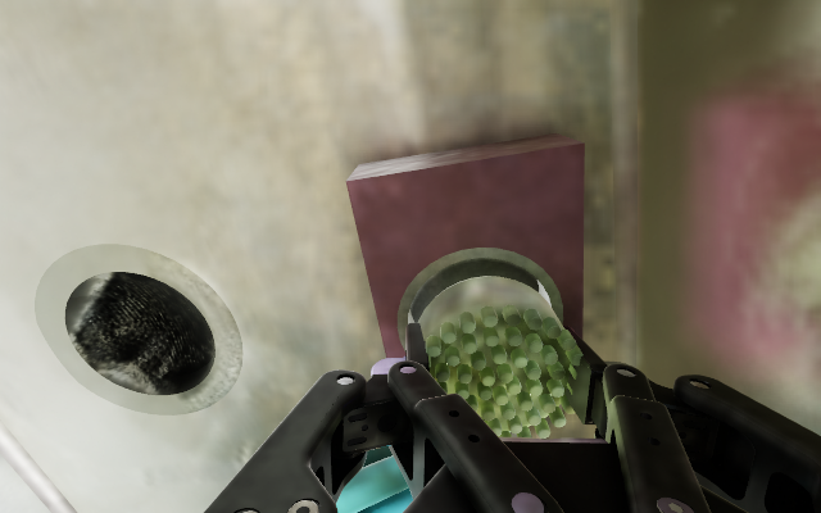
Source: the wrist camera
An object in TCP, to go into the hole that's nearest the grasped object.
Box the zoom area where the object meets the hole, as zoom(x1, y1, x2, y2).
zoom(330, 240, 580, 490)
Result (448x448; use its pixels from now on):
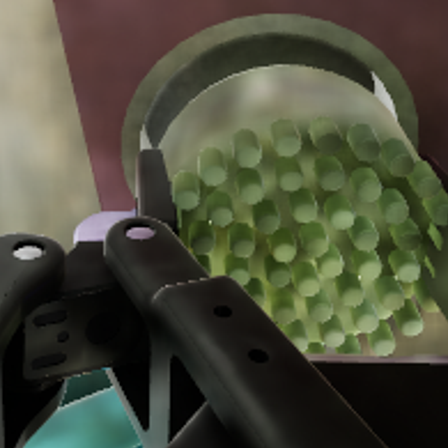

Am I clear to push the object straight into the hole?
Not yet. Shift the object 1 mm left and 5 mm to the near side. Then slide it straight in.

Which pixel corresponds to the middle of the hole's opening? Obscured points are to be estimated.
[268, 150]

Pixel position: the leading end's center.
[276, 168]

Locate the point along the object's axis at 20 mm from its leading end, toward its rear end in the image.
[291, 221]

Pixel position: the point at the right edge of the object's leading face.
[395, 141]

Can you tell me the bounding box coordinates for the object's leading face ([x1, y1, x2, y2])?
[158, 62, 395, 261]

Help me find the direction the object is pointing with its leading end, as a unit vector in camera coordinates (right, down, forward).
[0.00, -0.40, 0.92]

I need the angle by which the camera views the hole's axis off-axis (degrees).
34°

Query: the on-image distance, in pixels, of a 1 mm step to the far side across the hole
3.5

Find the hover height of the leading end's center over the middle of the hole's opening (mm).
1 mm

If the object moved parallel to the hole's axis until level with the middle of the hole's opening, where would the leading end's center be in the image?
[275, 166]

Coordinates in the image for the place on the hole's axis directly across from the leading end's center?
[268, 152]

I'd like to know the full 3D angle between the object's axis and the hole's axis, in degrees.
1°
